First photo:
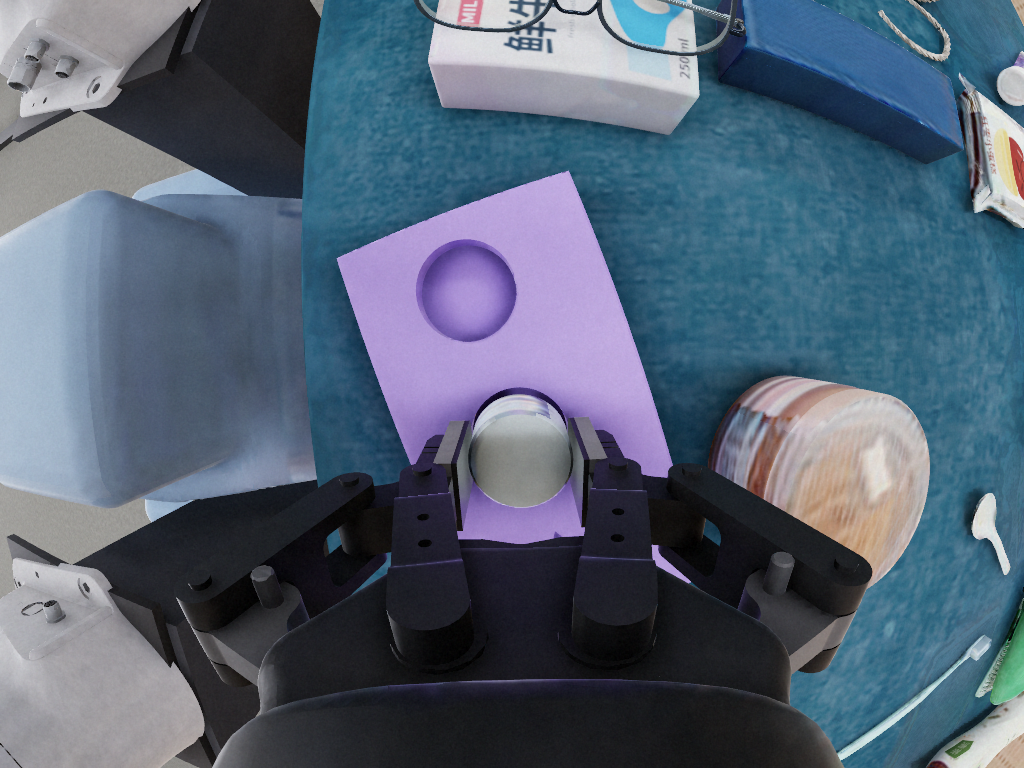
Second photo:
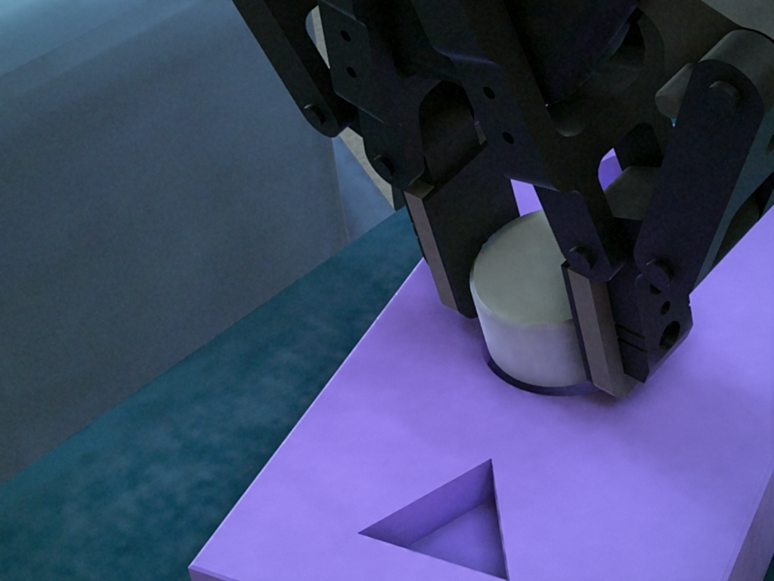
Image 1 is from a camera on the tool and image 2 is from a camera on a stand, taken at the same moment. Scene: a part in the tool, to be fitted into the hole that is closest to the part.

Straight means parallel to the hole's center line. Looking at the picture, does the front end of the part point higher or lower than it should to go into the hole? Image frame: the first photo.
higher

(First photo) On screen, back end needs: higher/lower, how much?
Higher, 11°

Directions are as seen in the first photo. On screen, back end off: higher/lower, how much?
Lower, 11°
